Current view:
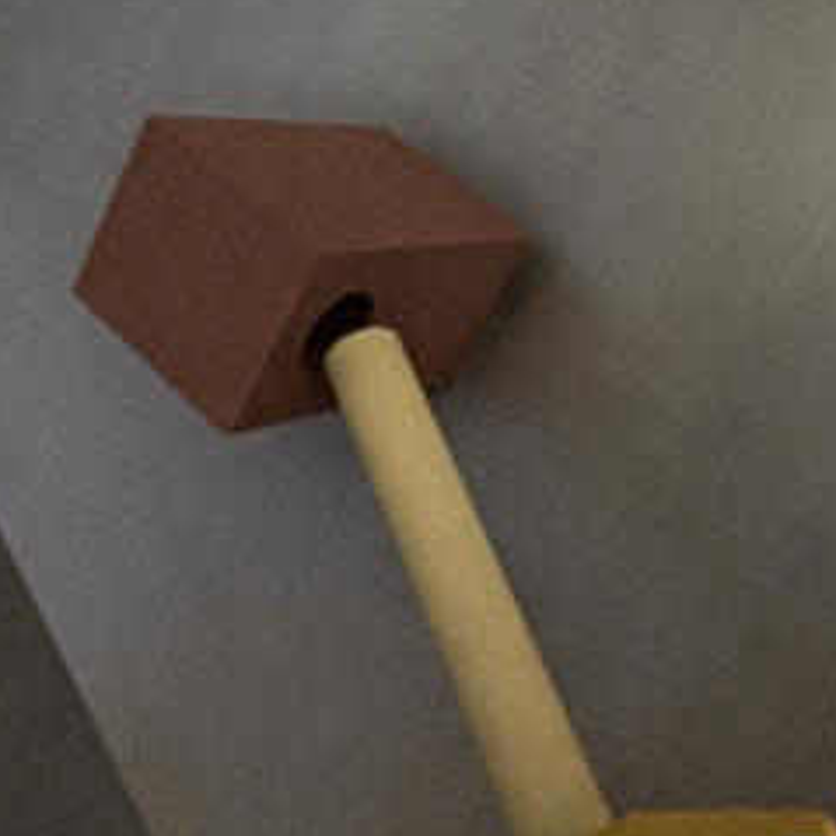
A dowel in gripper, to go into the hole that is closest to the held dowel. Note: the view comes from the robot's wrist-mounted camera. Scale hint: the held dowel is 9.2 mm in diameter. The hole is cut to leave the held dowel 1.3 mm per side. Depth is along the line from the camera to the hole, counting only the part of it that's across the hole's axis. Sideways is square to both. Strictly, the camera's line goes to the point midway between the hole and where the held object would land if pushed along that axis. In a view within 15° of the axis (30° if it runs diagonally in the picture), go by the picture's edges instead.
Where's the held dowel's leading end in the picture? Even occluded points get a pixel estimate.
(359,348)
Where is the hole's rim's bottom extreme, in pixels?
(304,371)
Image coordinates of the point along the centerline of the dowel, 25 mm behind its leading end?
(440,540)
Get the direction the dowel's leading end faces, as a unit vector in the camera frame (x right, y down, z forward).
[-0.38, -0.77, 0.52]
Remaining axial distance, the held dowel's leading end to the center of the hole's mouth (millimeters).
4 mm
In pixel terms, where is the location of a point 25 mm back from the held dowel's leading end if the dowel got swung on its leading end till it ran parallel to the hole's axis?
(520,483)
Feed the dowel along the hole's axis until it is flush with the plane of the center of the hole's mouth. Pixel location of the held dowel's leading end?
(338,330)
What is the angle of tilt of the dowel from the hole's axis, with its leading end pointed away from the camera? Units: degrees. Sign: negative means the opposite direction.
5
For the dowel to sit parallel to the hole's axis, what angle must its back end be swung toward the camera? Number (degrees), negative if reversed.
-5
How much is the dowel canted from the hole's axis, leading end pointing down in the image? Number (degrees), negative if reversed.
-23
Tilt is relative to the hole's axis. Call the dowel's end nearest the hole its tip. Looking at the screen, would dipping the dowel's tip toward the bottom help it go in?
Yes
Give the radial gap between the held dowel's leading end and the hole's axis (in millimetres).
0 mm
